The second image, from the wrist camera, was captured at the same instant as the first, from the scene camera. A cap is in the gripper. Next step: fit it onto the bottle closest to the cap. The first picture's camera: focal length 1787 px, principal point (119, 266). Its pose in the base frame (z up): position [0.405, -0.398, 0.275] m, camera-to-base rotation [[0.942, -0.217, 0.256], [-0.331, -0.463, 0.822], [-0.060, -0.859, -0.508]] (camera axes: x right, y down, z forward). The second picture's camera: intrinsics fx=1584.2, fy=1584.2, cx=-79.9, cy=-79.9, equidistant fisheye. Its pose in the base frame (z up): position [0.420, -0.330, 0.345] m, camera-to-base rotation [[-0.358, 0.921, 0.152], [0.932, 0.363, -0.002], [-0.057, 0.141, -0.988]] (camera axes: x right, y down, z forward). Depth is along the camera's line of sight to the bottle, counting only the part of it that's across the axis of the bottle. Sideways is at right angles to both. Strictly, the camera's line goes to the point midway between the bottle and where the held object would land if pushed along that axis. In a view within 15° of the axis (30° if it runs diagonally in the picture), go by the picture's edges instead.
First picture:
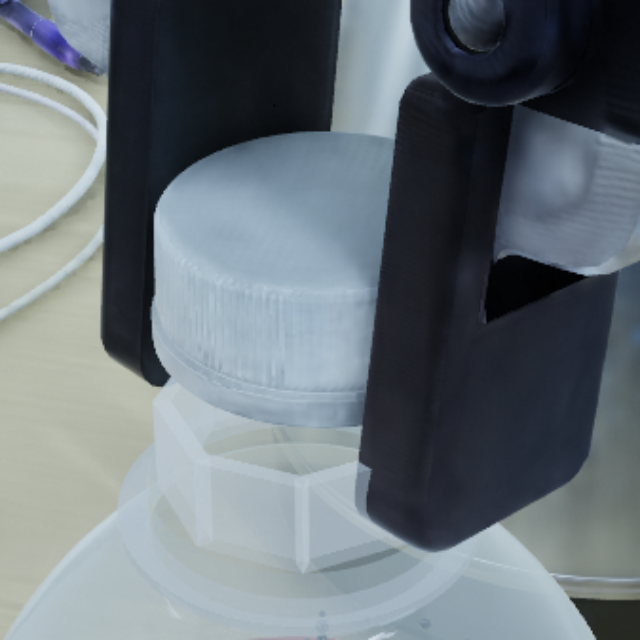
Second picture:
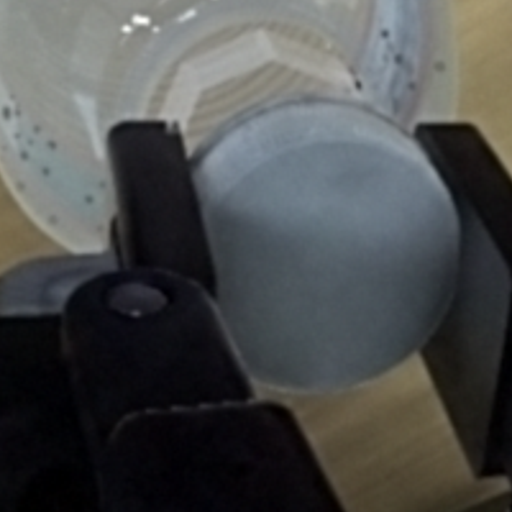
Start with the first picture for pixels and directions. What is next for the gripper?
Move the cap 2 mm left and 7 mm toward the camera. Then slide it straight on.
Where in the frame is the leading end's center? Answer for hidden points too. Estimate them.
(322, 329)
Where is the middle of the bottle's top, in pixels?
(296, 398)
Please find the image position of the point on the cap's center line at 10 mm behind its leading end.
(321, 225)
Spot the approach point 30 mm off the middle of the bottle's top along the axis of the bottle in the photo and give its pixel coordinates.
(292, 59)
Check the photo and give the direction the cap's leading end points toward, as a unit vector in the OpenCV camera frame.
[0.07, 0.86, 0.51]
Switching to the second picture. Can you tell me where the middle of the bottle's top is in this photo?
(271, 158)
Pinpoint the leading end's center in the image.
(304, 226)
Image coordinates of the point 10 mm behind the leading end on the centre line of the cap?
(322, 260)
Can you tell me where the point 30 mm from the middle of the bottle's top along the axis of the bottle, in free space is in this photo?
(326, 260)
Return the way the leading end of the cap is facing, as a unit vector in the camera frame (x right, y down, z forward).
[0.05, -0.13, 0.99]
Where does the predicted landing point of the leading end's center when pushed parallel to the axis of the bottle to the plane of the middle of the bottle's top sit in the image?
(300, 220)
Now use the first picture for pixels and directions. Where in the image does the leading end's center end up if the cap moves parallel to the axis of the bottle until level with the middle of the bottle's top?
(322, 348)
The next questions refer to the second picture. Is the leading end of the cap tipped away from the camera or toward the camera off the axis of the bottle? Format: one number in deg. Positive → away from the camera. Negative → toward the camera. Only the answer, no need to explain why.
0
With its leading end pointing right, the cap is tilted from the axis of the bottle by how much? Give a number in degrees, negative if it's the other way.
0
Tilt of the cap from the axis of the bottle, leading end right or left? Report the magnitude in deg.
0°
